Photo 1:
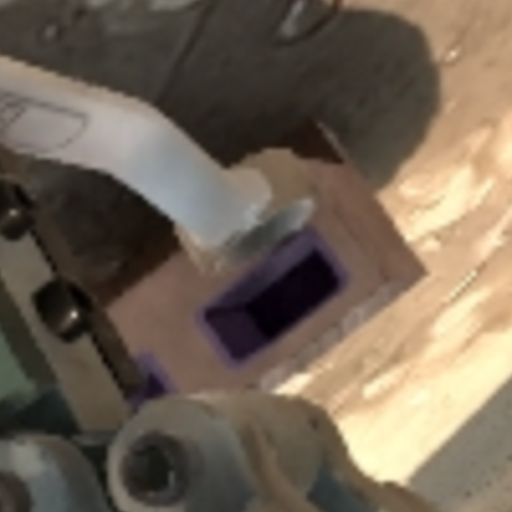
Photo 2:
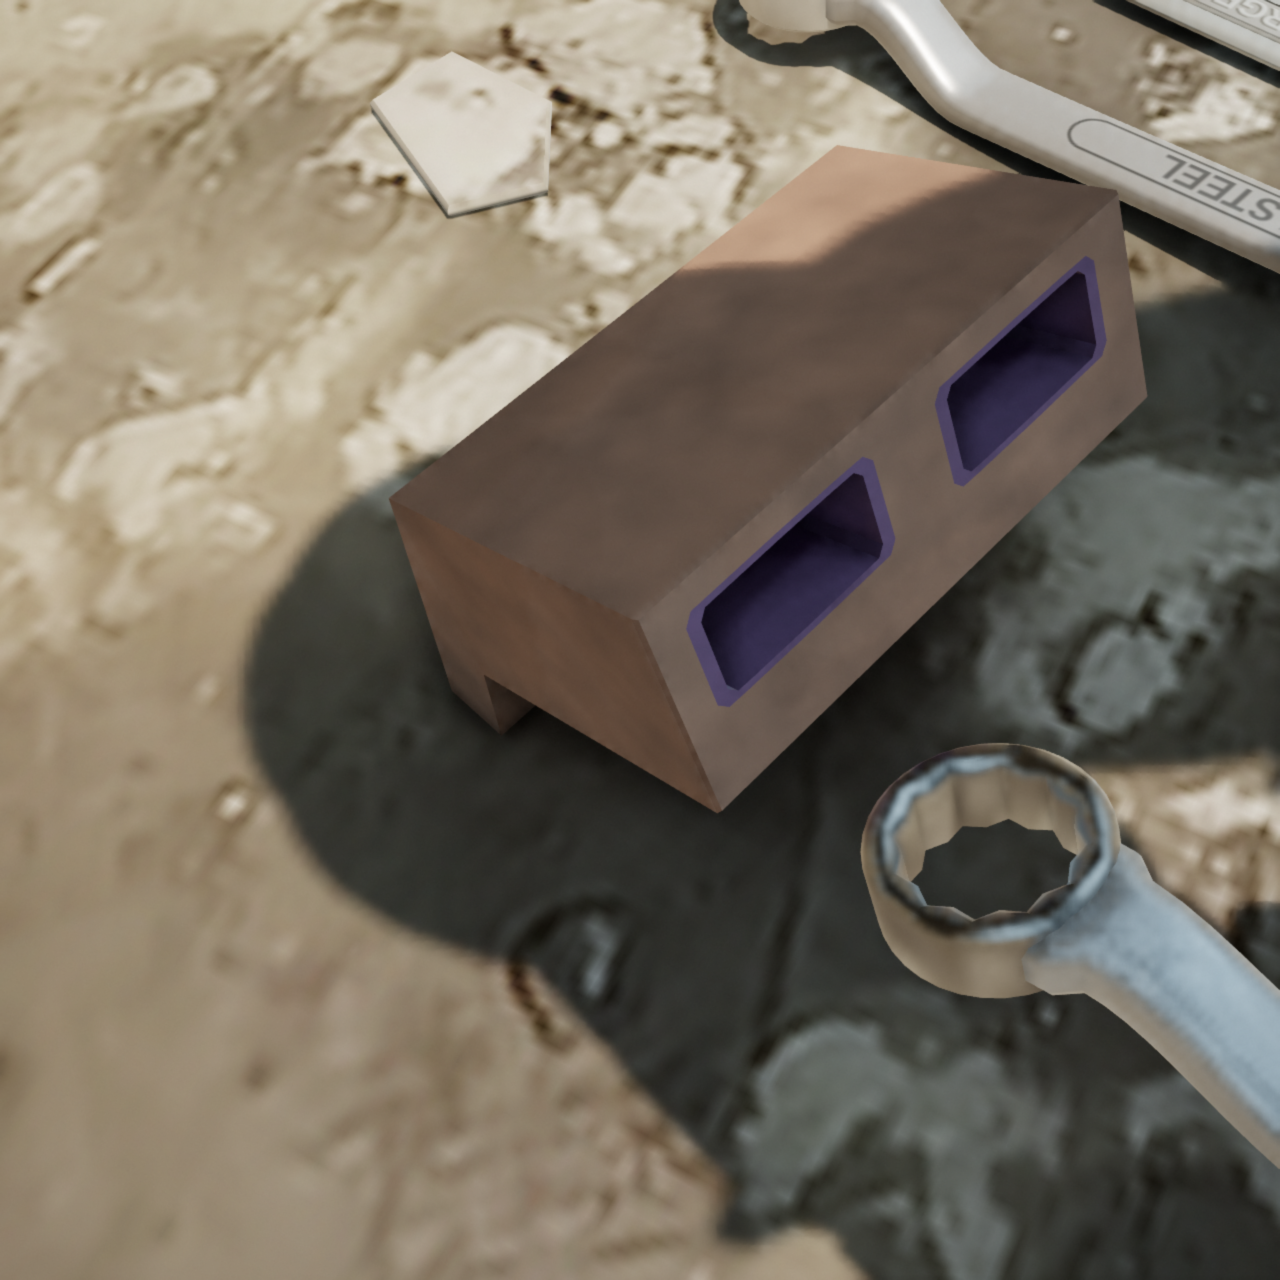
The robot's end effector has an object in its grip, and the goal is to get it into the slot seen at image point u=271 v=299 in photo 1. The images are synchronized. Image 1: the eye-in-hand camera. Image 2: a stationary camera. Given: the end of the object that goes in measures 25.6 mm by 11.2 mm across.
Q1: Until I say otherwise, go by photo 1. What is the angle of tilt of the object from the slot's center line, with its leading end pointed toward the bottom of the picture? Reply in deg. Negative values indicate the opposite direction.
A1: 3
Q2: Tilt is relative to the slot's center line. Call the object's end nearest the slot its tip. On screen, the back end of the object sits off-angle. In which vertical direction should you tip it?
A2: Down
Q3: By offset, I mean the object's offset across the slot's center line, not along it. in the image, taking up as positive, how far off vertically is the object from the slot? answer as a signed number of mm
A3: +16.9 mm
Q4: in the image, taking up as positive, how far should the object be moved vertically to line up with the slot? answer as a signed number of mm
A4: -16.9 mm
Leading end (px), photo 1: [270, 215]
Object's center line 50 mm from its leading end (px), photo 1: [169, 196]
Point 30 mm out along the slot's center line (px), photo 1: [228, 306]
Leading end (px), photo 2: [895, 811]
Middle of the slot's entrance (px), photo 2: [796, 581]
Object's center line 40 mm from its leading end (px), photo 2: [1233, 1004]
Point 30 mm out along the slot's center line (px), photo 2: [998, 667]
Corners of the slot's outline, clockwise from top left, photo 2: [697, 613], [860, 466], [885, 552], [731, 697]
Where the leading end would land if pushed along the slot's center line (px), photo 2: [726, 721]
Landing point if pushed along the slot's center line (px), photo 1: [305, 216]
